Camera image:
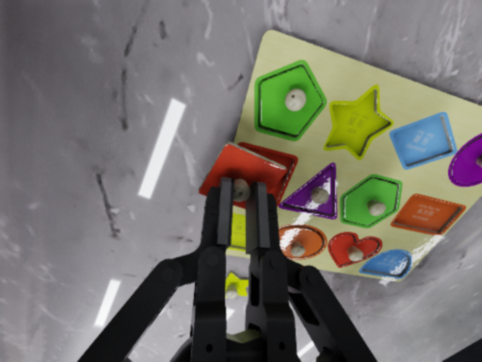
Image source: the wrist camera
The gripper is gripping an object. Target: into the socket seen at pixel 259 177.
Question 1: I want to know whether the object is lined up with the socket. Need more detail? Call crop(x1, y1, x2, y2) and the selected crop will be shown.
crop(130, 80, 330, 280)
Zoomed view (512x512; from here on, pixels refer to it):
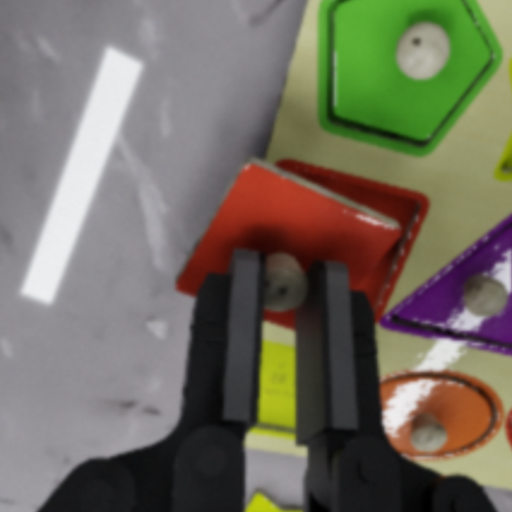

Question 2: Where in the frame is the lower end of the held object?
(284, 252)

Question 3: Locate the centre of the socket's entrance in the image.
(330, 249)

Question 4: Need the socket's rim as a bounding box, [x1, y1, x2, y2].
[242, 163, 424, 322]

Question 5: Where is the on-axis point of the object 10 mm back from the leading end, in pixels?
(286, 280)

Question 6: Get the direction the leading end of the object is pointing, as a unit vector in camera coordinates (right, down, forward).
[-0.06, -0.65, 0.76]

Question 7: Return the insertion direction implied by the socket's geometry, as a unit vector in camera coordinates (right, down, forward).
[-0.05, -0.47, 0.88]

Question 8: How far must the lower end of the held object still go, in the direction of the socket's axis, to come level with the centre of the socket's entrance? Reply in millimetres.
28.0 mm

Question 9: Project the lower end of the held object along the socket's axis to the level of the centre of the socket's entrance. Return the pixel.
(278, 208)

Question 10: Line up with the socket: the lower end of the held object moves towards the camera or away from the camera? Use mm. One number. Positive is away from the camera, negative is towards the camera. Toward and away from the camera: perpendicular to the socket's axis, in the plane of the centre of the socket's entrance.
16.9

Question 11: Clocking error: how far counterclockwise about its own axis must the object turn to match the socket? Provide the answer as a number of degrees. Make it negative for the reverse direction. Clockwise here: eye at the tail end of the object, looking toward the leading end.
13

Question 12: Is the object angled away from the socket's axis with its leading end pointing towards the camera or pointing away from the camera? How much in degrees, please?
13 degrees towards

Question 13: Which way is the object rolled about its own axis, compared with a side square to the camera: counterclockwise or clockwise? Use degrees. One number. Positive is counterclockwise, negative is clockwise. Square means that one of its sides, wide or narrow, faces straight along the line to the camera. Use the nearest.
-34
